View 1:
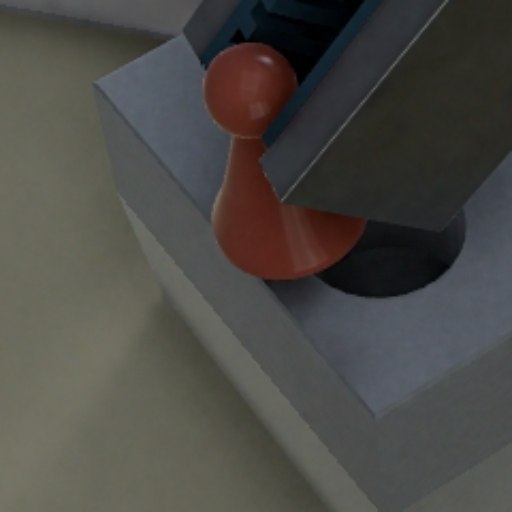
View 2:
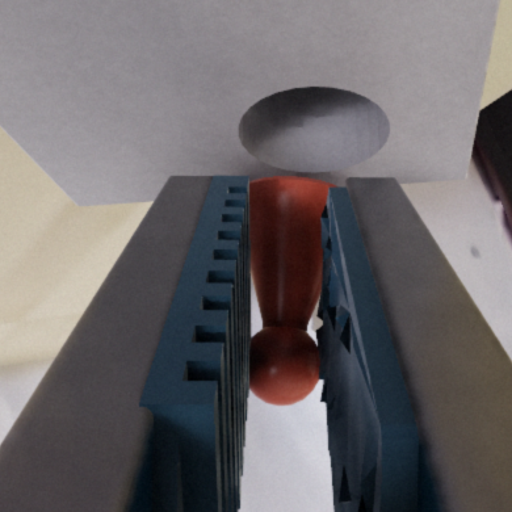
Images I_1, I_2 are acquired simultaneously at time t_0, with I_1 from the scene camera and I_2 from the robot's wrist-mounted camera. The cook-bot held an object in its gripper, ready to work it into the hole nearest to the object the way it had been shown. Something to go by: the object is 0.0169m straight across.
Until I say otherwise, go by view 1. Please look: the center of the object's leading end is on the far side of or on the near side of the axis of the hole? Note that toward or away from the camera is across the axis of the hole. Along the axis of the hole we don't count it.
Near side

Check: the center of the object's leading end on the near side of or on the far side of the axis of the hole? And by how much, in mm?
Near side, 1.0 mm

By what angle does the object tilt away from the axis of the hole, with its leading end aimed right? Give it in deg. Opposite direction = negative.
6

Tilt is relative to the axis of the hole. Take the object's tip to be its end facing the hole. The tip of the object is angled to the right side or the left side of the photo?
It is angled to the right side.
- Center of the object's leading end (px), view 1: (292, 221)
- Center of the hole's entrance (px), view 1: (381, 228)
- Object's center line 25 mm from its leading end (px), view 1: (242, 67)
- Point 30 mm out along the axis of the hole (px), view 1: (363, 48)
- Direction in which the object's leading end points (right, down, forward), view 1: [0.21, 0.60, 0.77]
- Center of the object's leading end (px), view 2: (294, 201)
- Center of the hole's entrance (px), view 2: (313, 134)
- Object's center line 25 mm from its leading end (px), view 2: (279, 394)
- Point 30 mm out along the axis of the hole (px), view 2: (317, 378)
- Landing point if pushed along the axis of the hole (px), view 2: (294, 171)
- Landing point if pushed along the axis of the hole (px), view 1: (296, 246)

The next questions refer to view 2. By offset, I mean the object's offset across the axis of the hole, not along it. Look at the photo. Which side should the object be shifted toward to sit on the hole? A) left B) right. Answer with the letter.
B

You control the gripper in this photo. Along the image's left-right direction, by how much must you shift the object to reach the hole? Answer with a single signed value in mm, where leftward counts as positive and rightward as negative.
-2.5 mm
